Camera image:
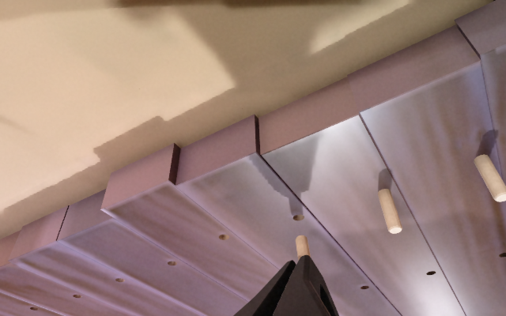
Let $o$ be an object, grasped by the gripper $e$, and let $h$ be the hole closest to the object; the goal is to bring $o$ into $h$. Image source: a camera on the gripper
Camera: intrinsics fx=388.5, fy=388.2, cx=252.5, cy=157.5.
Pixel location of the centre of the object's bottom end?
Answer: [301, 238]
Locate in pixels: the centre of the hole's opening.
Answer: [298, 217]
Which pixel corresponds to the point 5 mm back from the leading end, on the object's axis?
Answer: [302, 246]
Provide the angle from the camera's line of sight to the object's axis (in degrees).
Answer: 51 degrees
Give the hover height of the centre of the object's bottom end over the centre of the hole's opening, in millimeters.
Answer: 9.2 mm
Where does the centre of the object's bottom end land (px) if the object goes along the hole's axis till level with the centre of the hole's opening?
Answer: [299, 221]
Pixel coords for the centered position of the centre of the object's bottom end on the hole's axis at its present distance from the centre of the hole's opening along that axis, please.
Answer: [300, 234]
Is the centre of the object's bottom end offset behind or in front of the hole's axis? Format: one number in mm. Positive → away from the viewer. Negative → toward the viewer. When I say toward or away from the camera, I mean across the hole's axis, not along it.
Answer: +3.6
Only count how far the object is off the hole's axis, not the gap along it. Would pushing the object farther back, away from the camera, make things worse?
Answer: Yes
